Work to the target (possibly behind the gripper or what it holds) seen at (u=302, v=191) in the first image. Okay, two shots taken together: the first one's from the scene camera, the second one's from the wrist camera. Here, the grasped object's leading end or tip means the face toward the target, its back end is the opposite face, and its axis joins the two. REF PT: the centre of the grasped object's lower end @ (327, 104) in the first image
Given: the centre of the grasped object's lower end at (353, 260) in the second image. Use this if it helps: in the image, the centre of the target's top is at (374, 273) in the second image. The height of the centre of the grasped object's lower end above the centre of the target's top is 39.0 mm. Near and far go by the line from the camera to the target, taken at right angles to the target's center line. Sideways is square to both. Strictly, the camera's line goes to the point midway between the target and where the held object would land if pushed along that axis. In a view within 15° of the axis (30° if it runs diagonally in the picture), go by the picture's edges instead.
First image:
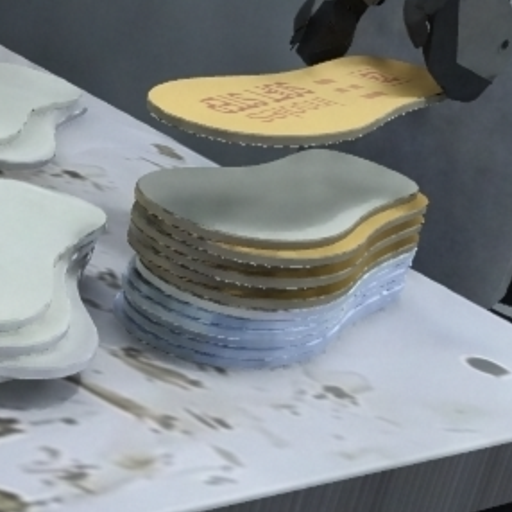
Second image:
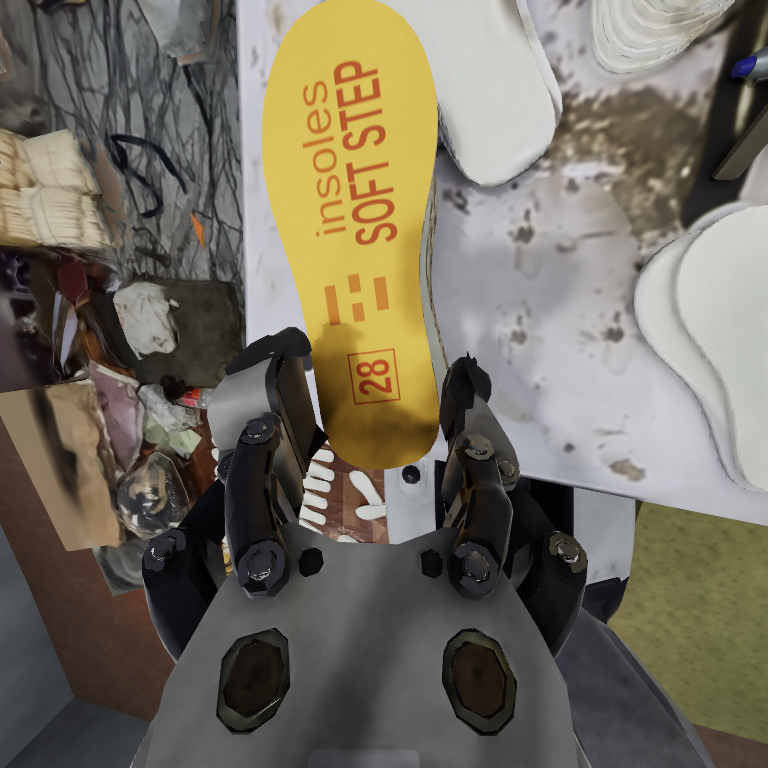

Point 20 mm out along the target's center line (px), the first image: (316, 147)
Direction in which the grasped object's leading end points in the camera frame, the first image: [-0.20, 0.93, 0.30]
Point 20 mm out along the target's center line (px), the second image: (364, 268)
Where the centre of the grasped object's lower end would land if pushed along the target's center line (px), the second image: (375, 272)
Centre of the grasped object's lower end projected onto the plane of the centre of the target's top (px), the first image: (300, 191)

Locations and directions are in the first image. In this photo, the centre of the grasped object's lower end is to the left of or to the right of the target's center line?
Left

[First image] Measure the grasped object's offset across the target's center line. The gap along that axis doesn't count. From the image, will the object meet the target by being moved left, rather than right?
No

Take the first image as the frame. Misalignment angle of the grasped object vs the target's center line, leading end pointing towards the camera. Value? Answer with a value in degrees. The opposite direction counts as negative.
-2

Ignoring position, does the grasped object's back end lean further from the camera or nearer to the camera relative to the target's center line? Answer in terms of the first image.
Nearer

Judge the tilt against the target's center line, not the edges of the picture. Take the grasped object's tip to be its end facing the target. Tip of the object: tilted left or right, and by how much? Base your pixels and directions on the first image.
Right by 7°

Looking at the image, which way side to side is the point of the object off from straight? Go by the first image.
Right
